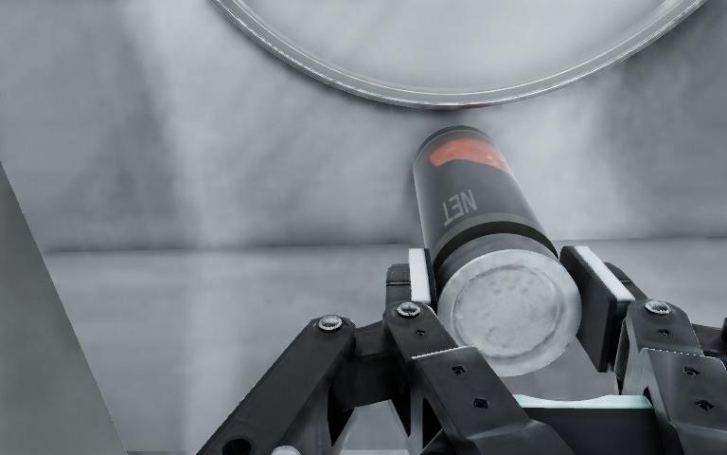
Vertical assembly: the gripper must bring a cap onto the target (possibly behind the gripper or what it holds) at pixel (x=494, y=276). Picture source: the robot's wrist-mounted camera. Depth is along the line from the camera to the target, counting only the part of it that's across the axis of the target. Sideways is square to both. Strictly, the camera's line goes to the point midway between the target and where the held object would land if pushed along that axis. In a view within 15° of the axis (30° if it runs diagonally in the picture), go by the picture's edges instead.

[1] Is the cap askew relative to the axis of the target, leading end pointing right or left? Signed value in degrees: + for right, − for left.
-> -3
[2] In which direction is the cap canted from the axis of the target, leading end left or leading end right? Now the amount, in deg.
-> 3° left
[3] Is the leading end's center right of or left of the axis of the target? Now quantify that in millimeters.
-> 1 mm left
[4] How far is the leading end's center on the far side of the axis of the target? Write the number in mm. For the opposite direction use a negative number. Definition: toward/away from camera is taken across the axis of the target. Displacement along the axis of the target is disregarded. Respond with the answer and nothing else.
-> 0
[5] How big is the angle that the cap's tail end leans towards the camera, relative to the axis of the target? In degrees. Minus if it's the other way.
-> 9
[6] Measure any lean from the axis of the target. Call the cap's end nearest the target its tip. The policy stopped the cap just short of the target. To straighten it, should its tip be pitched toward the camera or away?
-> Its tip should be pitched toward the camera.
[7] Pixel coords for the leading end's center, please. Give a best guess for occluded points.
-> (498, 295)
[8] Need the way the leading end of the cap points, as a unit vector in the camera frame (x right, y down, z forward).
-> [0.04, -0.36, 0.93]
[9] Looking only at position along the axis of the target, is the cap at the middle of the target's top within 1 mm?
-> no
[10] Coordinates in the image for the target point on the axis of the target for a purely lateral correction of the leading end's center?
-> (500, 294)
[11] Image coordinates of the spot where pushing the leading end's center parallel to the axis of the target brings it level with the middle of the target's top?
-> (493, 277)
